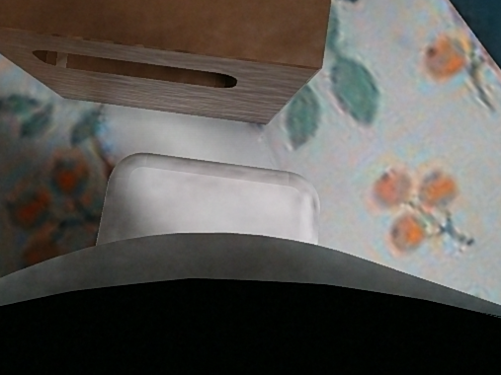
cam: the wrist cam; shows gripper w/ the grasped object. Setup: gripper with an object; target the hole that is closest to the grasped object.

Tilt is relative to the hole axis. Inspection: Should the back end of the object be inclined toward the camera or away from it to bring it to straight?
The back end should be inclined 19° away from the camera.

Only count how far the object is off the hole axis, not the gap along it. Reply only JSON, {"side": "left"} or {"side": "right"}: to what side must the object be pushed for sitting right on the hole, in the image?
{"side": "left"}

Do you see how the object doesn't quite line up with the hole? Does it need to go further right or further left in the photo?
It needs to go further left.

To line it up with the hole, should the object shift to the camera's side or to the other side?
the other side

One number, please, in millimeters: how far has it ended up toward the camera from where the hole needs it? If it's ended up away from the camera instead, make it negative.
+12.8 mm

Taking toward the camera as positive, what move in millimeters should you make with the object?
-12.8 mm
